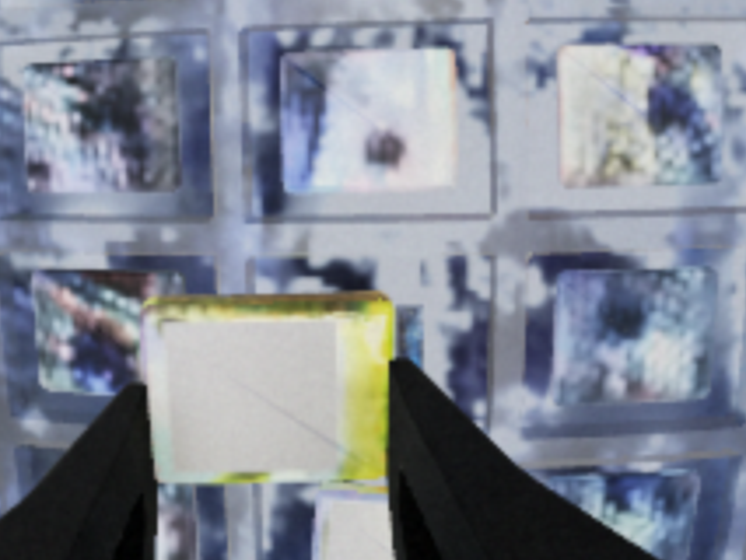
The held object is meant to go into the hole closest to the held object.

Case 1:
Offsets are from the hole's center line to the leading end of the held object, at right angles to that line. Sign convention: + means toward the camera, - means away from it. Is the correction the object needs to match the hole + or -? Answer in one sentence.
The correction is -.
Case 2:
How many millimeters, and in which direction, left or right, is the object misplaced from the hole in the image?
13 mm, left
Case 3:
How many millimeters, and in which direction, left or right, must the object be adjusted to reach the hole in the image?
13 mm, right
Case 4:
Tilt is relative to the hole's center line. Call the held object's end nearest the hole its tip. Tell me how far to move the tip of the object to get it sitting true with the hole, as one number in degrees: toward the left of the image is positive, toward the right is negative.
-11°
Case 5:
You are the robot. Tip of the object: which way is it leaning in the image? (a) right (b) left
b
